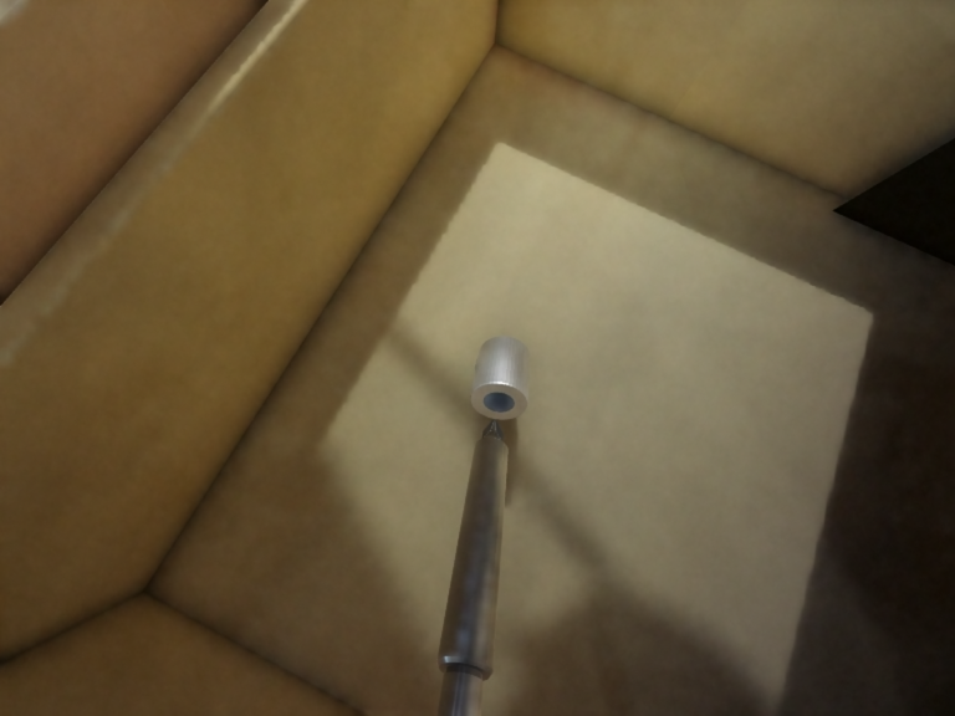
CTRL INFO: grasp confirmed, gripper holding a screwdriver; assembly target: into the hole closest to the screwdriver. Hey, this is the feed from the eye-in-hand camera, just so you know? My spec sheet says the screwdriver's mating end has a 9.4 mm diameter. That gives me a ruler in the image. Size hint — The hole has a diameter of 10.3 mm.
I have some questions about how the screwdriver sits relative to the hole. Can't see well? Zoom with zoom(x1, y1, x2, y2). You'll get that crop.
zoom(390, 350, 590, 550)
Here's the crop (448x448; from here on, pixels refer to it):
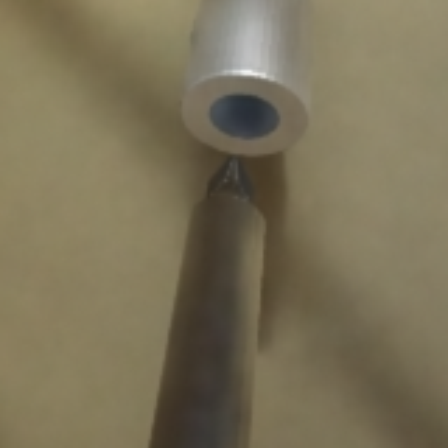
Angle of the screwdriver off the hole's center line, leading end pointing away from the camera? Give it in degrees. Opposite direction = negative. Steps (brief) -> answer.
If it were straight, the screwdriver would be seen about 54° from end-on
It's seen about 44° from end-on
Its rear end leans 54 - 44 = 10° closer to the camera, so its leading end points farther from the camera
Answer: 10
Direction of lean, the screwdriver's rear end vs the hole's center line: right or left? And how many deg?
0°
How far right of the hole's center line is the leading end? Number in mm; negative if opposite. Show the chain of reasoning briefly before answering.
Leading end at (234, 157), hole at (243, 117)
Gap along the axis ≈ 8.3 mm
Pushed straight in, it lands at (240, 109)
Its miss has a component of 4.2 px left
Scale that way ≈ 7.0 px/mm
Offset = 4.2 / 7.0 = 0.6 mm
Answer: -0.6
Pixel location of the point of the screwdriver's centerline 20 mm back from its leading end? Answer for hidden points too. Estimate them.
(219, 279)
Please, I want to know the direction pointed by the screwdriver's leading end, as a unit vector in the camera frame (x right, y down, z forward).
[0.13, -0.55, 0.83]
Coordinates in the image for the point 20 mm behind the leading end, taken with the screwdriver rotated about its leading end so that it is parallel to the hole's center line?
(217, 297)
